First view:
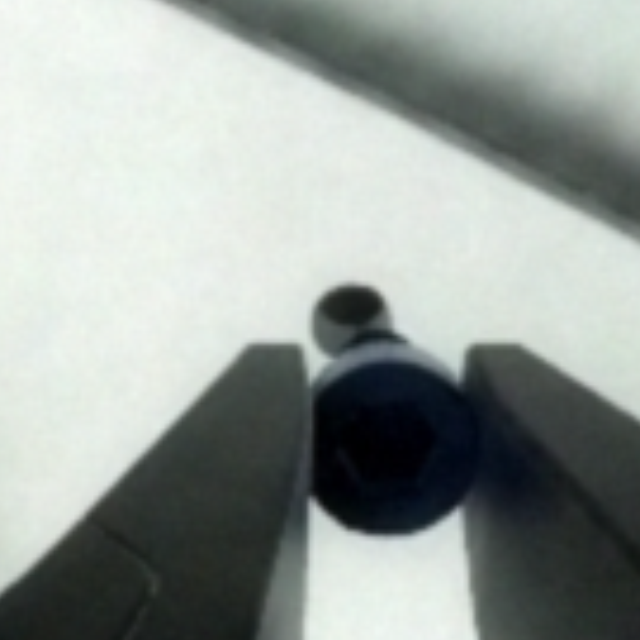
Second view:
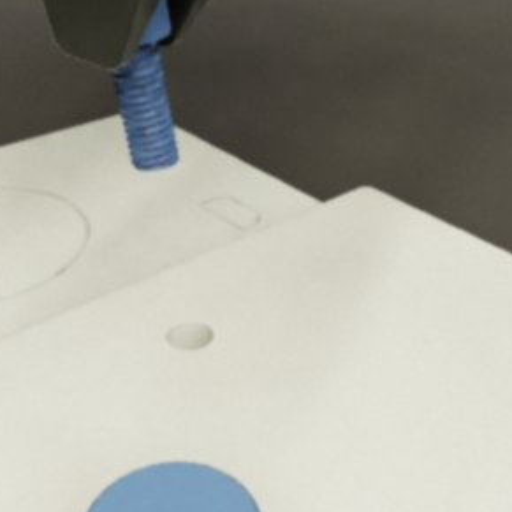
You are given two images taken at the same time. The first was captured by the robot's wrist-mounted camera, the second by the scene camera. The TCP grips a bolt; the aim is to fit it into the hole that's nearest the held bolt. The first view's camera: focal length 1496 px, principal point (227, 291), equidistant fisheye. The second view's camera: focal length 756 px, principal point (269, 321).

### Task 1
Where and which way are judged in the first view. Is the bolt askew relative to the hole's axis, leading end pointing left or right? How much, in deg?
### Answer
1° left
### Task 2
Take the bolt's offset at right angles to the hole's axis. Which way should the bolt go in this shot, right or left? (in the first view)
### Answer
It should go left.
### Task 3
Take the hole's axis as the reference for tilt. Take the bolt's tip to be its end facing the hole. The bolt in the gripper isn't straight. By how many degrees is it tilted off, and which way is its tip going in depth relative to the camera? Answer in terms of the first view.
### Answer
8°, tip away from the camera
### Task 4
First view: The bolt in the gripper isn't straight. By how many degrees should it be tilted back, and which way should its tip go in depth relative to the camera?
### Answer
8°, tip toward the camera
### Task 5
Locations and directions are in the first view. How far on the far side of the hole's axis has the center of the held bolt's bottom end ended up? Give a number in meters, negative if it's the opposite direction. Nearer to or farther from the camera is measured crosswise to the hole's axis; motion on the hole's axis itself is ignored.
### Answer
-0.0056
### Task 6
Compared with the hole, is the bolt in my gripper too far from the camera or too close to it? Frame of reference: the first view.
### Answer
It's too close to the camera.
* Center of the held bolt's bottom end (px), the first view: (377, 374)
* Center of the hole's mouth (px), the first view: (352, 324)
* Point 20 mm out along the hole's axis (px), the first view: (354, 383)
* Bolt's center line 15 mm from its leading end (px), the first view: (383, 410)
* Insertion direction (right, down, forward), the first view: [0.07, -0.27, 0.96]
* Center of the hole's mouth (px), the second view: (189, 334)
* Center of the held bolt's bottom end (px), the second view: (155, 161)
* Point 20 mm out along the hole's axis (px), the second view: (185, 245)
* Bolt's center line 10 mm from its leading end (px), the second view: (143, 103)
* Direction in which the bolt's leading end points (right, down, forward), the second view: [0.11, 0.83, 0.55]
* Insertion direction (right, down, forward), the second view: [-0.02, 0.80, 0.60]
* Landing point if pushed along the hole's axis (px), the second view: (167, 322)
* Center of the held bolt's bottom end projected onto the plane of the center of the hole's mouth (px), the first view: (368, 273)
